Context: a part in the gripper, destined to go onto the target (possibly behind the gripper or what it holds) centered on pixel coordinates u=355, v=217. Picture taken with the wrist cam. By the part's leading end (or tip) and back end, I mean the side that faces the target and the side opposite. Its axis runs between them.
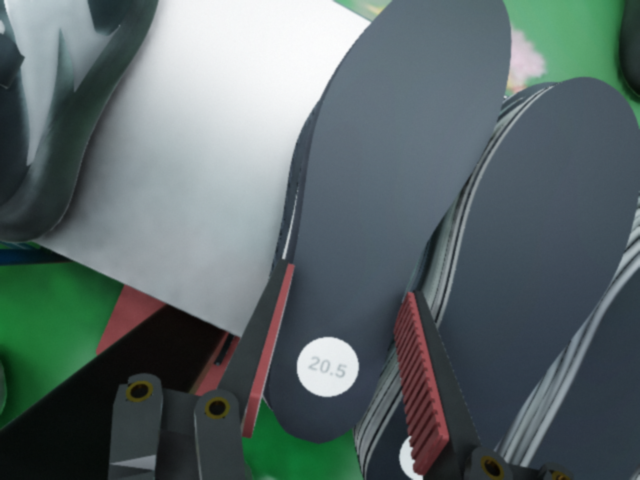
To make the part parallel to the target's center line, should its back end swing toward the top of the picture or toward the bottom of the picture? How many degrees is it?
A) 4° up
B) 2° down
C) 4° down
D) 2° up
B
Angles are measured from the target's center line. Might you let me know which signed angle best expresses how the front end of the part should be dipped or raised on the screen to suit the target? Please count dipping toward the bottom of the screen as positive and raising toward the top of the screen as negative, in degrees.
-2°
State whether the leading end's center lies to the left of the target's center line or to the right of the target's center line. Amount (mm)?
Right, 3.8 mm
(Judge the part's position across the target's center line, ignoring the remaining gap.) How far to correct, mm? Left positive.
3.8 mm
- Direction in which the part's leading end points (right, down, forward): [-0.01, -0.12, 0.99]
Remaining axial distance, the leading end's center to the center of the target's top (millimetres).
Unclear when looking along the axis: probably 0 to 9 mm. A look from the side would help.
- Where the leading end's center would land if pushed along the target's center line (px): (363, 217)
